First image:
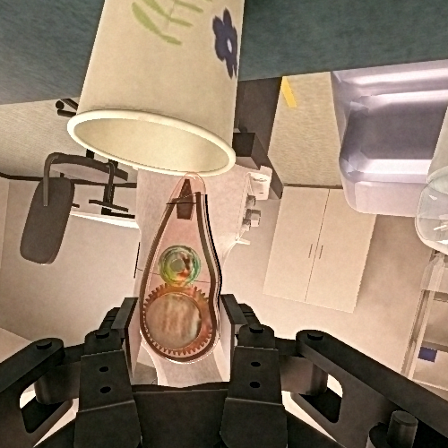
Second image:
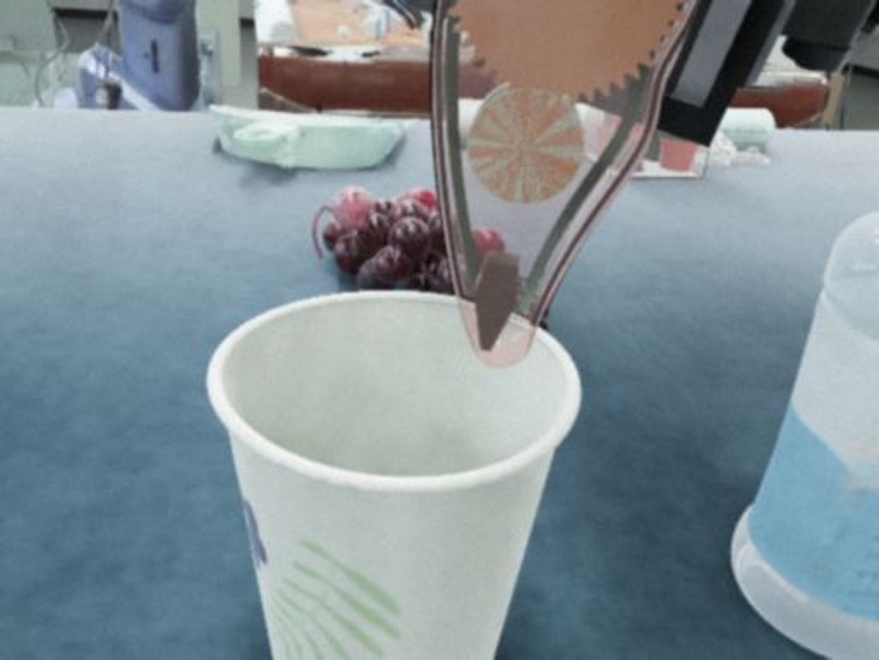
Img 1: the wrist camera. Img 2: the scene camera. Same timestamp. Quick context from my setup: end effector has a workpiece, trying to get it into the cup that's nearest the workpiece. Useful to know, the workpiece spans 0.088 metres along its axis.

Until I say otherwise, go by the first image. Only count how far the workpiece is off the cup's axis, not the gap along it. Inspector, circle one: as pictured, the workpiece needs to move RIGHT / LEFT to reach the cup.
Left
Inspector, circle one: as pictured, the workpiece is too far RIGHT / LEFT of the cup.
Right
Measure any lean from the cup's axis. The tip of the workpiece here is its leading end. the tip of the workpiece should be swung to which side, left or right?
right
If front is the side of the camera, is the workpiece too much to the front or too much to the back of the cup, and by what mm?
Too much to the front, 1 mm.
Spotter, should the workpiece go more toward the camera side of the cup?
No
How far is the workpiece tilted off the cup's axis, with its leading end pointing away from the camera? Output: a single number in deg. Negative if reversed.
0
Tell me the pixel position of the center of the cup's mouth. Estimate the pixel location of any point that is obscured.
(155, 153)
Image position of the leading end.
(193, 174)
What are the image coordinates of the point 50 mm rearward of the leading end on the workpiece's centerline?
(186, 282)
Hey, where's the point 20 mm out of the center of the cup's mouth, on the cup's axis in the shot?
(149, 197)
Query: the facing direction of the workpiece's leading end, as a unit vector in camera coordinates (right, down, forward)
[0.07, -0.99, -0.13]
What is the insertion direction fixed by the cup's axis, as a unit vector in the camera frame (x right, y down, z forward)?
[0.17, -0.98, -0.12]
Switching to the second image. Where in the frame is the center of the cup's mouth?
(404, 365)
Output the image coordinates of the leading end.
(495, 355)
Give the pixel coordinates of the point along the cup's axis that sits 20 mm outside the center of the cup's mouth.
(409, 275)
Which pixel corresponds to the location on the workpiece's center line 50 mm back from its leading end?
(557, 100)
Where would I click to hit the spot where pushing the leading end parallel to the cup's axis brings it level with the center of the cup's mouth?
(492, 383)
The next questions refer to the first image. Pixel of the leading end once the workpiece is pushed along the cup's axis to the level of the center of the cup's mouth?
(195, 160)
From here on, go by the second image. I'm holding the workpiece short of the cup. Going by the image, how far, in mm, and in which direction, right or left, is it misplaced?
18 mm, right
